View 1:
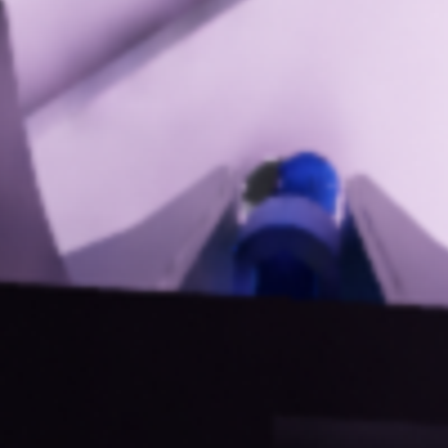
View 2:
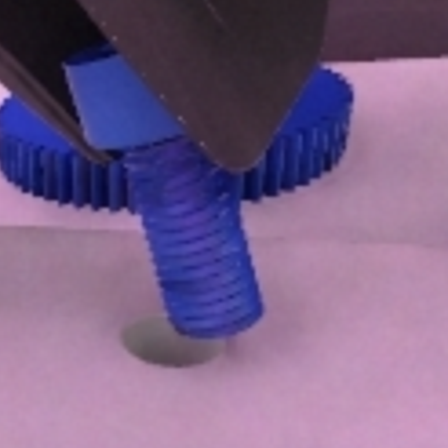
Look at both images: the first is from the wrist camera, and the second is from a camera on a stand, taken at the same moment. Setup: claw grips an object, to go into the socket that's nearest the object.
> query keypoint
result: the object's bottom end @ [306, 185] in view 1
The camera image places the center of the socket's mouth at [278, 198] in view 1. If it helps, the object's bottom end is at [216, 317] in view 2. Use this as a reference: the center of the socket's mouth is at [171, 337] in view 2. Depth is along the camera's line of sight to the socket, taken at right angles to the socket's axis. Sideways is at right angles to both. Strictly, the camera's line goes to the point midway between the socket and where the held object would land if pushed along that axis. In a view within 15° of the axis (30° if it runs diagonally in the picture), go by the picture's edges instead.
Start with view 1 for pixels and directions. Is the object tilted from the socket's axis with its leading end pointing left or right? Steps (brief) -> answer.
Leading end at [306, 185]
20 mm back along its center line: [289, 256]
If it were straight, that would be at [338, 237]
The difference has a component of 52.4 px left
At about 9.58 px/mm, that's 52.4 / 9.58 = 5.5 mm
Its back end leans asin(5.5 / 20) = 16° that way, so its leading end points right
Answer: Right

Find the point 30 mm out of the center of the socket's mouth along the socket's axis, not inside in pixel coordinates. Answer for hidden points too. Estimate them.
[321, 283]

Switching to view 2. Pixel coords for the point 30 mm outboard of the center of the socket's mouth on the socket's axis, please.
[183, 33]

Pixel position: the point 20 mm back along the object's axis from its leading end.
[160, 122]

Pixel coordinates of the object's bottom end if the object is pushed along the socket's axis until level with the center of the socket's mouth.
[214, 341]

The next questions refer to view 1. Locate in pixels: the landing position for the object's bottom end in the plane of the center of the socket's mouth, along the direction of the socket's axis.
[303, 179]

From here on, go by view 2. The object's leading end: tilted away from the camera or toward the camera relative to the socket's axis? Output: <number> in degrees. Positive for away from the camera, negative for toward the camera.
-5
